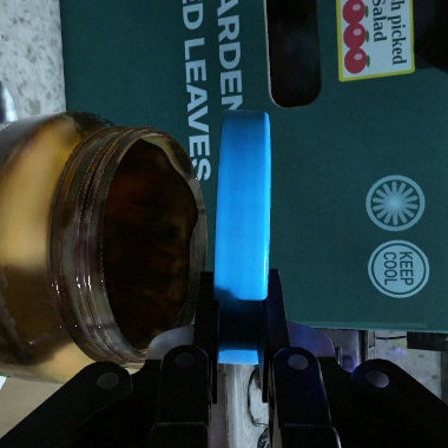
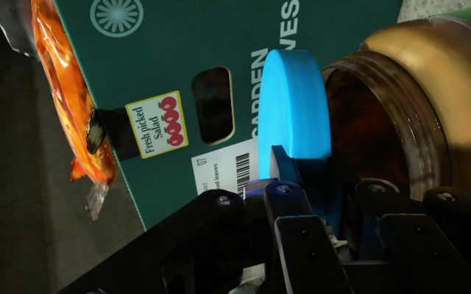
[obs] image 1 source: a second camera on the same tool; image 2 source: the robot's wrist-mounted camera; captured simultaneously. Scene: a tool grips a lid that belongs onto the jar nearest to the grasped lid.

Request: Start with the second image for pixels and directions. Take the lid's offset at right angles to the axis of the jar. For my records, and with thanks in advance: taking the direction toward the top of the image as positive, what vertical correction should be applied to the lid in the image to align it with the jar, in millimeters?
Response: -8.0 mm
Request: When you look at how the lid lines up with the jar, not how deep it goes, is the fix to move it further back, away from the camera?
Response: No
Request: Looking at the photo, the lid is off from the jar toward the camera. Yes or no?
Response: No
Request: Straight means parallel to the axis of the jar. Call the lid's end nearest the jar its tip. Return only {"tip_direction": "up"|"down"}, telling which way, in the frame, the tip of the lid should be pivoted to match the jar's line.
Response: {"tip_direction": "up"}
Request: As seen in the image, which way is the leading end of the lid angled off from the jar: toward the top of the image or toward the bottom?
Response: bottom
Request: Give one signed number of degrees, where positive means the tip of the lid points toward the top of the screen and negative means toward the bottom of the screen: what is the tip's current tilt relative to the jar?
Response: -17
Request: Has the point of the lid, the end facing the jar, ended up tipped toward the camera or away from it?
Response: Toward the camera
